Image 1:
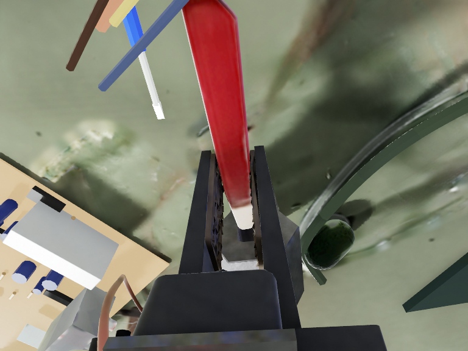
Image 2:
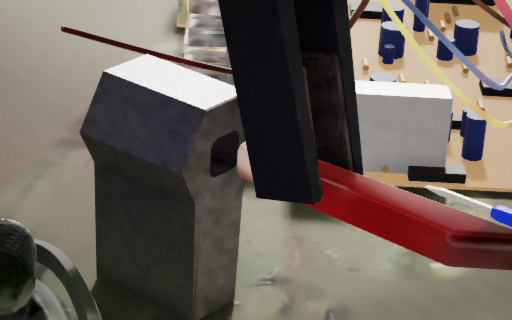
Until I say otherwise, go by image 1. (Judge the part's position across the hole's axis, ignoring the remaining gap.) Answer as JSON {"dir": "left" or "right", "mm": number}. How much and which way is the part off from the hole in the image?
{"dir": "left", "mm": 2.3}

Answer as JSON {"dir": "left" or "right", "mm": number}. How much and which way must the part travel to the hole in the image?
{"dir": "right", "mm": 2.3}
